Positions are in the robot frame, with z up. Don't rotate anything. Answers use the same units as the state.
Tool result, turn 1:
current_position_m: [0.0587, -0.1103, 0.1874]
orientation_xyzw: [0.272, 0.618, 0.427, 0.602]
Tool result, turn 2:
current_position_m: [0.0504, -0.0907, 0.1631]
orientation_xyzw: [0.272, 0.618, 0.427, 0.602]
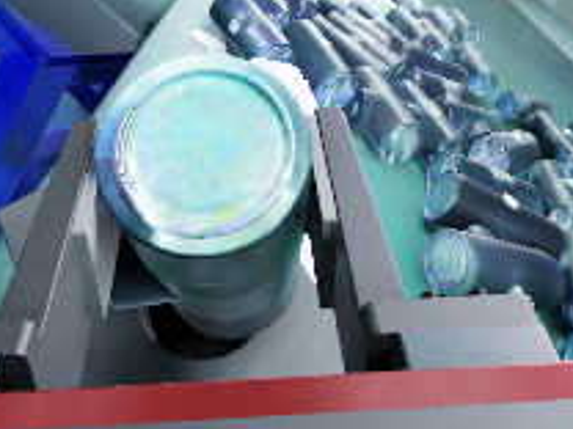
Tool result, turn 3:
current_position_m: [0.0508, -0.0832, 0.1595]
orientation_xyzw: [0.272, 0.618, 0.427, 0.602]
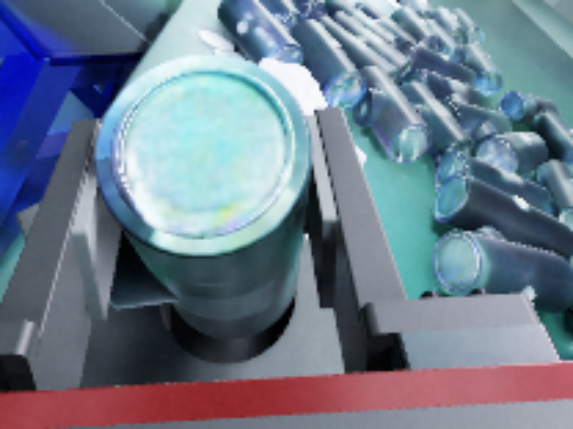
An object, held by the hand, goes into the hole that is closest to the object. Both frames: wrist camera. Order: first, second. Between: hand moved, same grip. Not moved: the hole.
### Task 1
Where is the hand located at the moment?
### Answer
[0.0508, -0.0832, 0.1595]
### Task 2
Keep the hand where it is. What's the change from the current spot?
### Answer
[0.0000, 0.0000, 0.0000]
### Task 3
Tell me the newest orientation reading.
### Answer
[0.272, 0.618, 0.427, 0.602]
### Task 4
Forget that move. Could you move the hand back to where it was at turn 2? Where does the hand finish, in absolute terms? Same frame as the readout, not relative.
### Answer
[0.0504, -0.0907, 0.1631]
